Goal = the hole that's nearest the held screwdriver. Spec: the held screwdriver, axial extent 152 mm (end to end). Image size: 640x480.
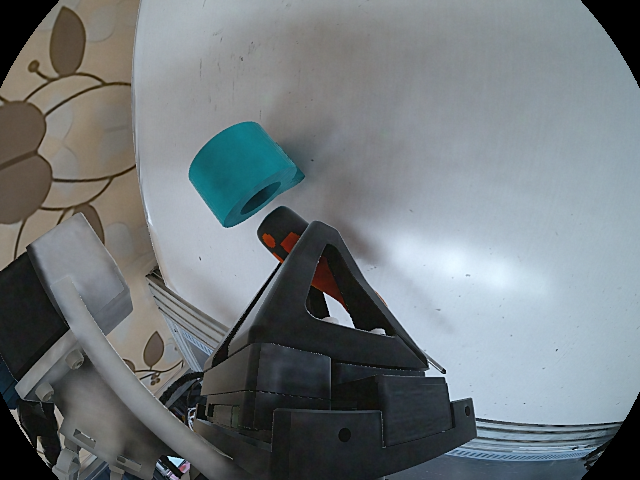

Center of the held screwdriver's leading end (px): (266, 216)
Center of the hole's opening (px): (260, 198)
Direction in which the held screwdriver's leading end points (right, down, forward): [-0.74, -0.67, -0.06]
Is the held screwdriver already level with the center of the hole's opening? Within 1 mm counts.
No
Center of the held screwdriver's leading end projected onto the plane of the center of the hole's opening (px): (256, 204)
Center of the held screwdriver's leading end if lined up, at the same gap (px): (271, 211)
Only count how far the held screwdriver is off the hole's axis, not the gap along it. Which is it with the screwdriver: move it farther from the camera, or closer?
Move it closer to the camera, 5.1 mm.
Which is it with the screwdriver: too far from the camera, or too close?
Too far from the camera, 5.1 mm.
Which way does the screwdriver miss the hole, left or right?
left
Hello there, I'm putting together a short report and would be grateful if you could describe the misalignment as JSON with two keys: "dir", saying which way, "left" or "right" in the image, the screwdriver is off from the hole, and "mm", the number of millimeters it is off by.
{"dir": "left", "mm": 3.5}
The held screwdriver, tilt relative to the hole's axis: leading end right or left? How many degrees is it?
8° left
